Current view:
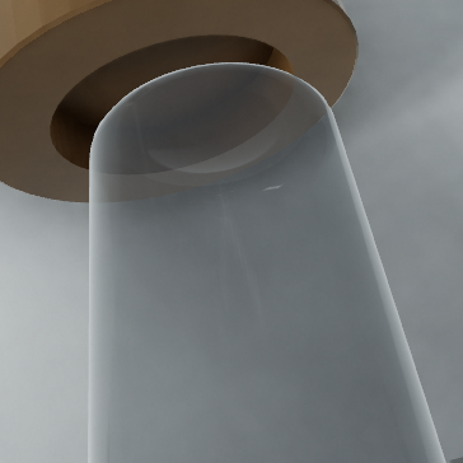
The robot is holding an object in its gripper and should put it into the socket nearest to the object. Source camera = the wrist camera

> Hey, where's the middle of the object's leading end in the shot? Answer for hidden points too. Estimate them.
(214, 134)
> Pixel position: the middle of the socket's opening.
(178, 113)
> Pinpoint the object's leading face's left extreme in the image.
(103, 156)
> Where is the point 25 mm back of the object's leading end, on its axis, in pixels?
(227, 220)
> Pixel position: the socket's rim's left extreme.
(56, 150)
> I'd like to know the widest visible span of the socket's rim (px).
251
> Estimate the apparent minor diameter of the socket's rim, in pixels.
126
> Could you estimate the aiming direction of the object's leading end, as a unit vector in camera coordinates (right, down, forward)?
[-0.18, -0.76, 0.63]
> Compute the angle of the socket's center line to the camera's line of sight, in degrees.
60.0
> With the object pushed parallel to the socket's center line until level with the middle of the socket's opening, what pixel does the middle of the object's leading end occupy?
(207, 113)
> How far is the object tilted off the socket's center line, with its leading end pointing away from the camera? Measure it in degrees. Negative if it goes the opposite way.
8.6
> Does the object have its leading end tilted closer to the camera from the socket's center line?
no
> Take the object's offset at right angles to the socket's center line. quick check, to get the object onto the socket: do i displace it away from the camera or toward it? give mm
toward the camera, 4.4 mm
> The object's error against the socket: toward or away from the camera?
Away
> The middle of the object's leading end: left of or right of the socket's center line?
right
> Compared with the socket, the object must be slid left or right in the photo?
Left
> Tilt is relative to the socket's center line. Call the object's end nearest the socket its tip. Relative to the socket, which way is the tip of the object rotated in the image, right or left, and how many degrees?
Right, 7.2 degrees
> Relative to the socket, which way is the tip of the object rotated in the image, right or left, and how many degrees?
Right, 7.2 degrees
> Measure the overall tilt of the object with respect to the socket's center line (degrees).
11.2
